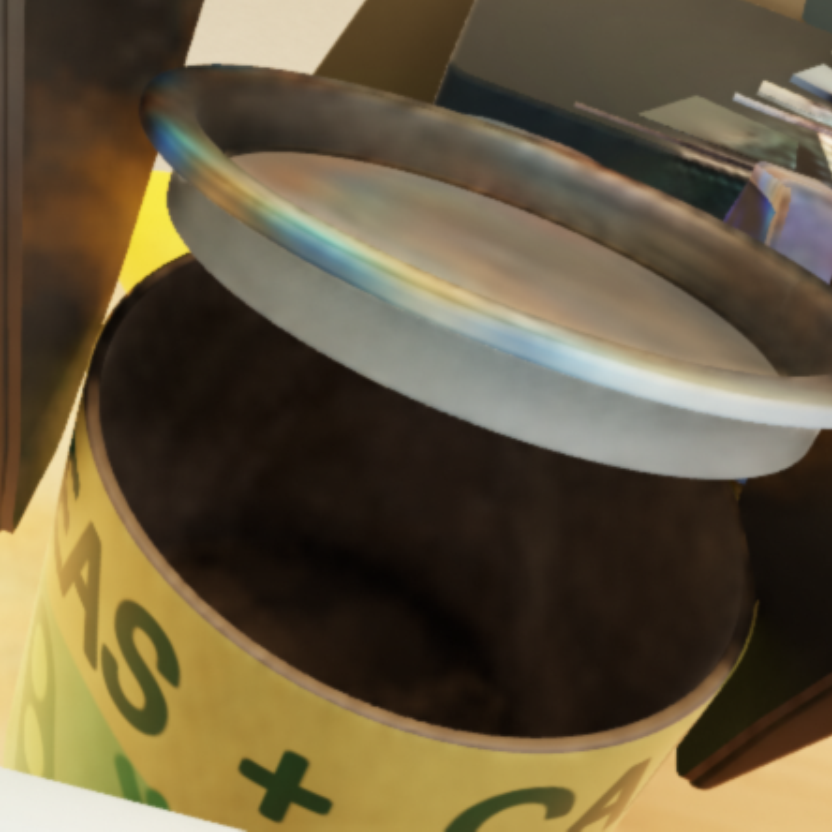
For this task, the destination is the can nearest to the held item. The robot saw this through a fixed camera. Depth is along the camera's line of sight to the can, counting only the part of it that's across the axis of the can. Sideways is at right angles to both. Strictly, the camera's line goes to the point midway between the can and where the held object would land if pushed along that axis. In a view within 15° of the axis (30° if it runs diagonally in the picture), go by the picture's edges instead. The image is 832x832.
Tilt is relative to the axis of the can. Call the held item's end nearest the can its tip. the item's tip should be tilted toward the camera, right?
no
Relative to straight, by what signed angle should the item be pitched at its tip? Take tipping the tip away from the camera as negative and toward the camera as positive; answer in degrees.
-13°
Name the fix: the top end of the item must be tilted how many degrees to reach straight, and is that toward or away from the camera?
13 degrees toward the camera
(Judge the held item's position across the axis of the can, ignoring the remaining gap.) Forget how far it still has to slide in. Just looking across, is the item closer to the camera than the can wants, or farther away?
farther away
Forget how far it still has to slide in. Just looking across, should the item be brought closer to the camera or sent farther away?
closer
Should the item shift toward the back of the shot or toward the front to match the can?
Toward the front
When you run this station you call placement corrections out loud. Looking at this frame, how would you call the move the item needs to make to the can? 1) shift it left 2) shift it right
2
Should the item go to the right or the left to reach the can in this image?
The right
